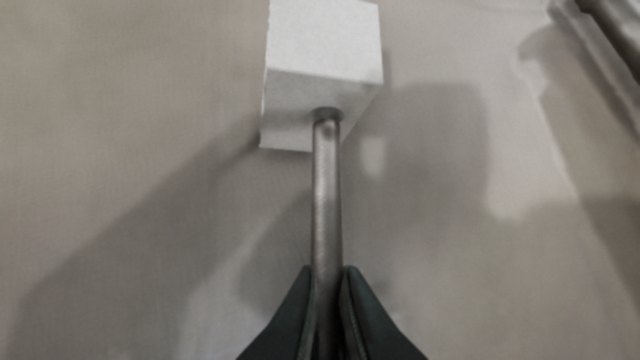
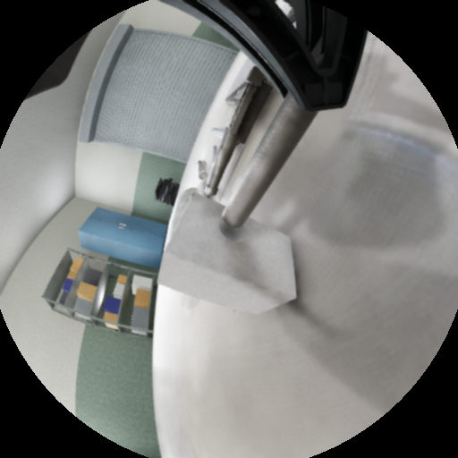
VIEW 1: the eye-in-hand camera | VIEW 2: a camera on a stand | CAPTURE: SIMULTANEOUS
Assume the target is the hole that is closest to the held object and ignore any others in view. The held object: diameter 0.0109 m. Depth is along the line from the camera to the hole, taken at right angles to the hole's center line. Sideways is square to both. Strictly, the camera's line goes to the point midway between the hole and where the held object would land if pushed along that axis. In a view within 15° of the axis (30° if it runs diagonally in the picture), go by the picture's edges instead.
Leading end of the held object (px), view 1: [326, 125]
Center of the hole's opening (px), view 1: [326, 116]
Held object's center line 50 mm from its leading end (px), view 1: [326, 254]
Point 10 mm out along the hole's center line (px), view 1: [326, 138]
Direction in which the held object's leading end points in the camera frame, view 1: [0.00, -0.93, 0.36]
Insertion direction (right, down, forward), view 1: [0.00, -0.95, 0.30]
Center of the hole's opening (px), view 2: [233, 228]
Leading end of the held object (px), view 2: [232, 219]
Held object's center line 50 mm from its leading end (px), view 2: [294, 116]
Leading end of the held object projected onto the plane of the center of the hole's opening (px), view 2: [227, 227]
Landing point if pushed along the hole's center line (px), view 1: [326, 112]
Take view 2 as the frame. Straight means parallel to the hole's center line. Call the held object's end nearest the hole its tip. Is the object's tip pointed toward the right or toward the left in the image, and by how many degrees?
Toward the right, 3°
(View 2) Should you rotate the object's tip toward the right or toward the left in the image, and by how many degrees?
Toward the left, 3°
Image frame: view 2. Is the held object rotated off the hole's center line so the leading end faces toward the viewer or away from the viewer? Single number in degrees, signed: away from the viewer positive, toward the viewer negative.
2
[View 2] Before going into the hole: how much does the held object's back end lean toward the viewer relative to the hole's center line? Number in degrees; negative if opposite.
2
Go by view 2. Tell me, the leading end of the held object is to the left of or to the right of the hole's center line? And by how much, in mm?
Left, 2.8 mm
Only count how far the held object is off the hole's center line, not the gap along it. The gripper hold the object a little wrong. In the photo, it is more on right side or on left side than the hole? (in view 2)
Left side
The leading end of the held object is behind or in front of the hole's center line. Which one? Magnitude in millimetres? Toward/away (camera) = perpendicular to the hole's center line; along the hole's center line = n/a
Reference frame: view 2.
In front, 1.7 mm
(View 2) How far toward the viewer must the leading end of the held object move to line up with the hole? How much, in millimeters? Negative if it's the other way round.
-1.7
